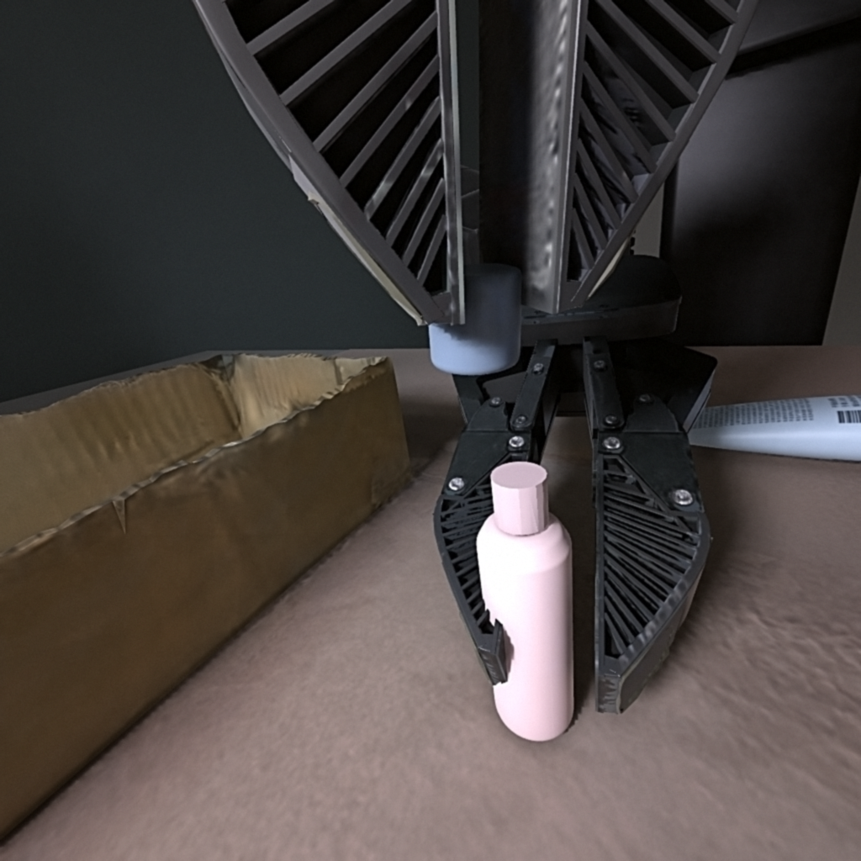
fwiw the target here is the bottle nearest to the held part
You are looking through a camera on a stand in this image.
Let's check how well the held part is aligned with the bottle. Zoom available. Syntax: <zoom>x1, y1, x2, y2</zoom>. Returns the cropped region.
<zoom>190, 130, 630, 570</zoom>
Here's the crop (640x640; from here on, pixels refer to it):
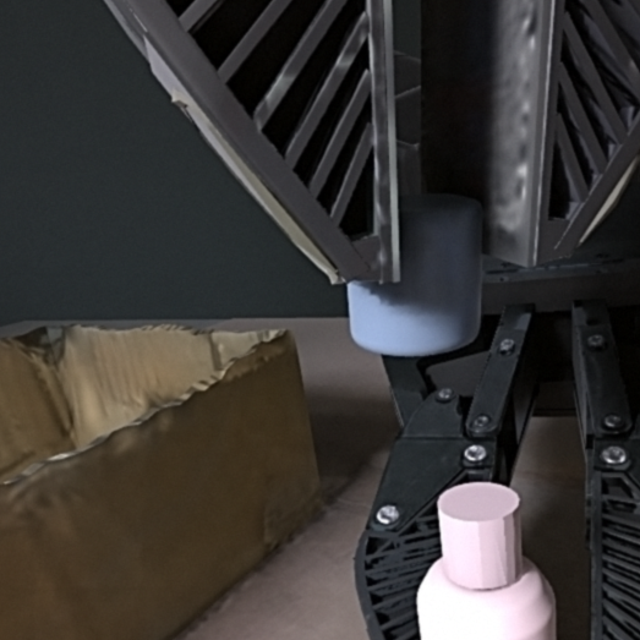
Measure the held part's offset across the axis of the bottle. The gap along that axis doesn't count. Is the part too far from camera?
No
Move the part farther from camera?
Yes
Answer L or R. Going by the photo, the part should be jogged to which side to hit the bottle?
R
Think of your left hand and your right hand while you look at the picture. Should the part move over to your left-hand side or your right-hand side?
It should move over to the right-hand side.
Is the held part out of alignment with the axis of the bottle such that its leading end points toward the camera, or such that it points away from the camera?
Away
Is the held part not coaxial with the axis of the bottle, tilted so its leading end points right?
No
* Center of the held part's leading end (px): (414, 335)
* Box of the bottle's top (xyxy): [437, 482, 519, 521]
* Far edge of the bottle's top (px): (475, 481)
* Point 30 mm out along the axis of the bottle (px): (464, 289)
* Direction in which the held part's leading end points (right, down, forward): [0.07, 0.87, 0.48]
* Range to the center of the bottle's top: 8.8 cm
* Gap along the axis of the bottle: 26.2 mm
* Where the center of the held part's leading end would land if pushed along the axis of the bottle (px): (433, 524)
